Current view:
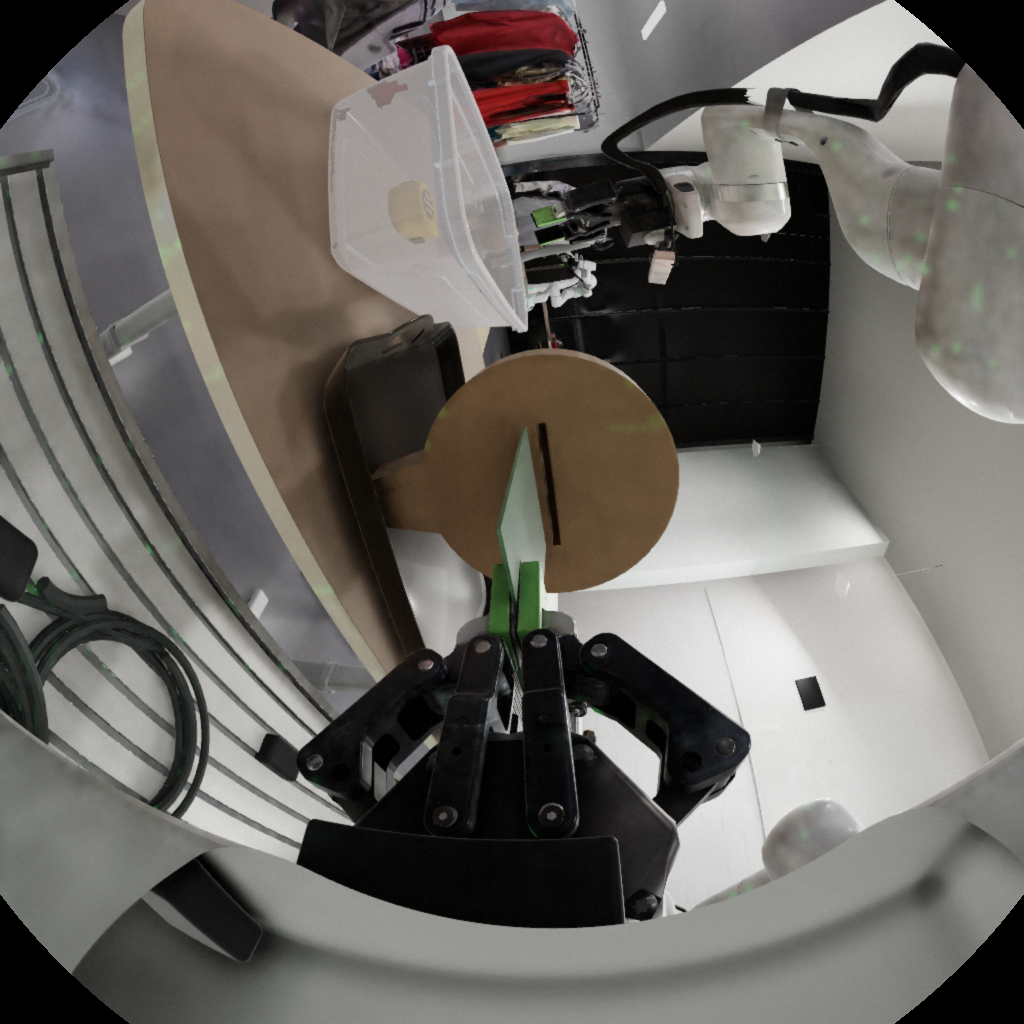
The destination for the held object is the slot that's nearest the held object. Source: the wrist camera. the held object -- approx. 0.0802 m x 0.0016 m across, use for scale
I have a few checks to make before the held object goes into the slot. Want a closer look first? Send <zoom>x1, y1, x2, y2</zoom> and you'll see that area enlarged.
<zoom>390, 340, 650, 600</zoom>
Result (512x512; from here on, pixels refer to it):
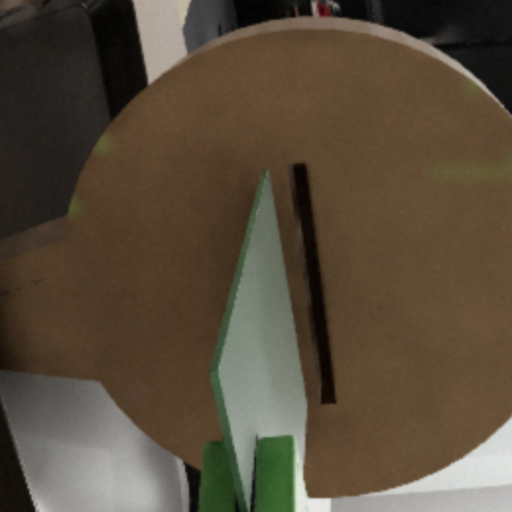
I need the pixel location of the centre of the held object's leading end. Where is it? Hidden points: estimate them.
(286, 293)
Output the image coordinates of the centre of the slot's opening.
(313, 290)
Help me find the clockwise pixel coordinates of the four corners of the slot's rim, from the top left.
(287, 164), (305, 162), (336, 403), (320, 404)
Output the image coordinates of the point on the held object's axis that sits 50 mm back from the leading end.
(276, 373)
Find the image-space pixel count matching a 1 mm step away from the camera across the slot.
2.9
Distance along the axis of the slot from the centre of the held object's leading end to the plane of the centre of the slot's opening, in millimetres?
11 mm
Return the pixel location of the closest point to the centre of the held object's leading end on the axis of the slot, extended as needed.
(312, 305)
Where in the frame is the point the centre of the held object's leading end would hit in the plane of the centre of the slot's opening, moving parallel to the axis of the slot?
(288, 279)
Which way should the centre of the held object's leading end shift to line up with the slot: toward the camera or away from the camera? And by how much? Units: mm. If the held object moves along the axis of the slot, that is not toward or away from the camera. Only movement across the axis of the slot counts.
Away, 3 mm
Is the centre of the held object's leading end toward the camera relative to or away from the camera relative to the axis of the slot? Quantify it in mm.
Toward, 3 mm
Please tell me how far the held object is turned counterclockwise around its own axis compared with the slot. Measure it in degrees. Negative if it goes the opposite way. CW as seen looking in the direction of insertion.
1
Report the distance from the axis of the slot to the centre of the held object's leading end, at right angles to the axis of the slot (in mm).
9 mm
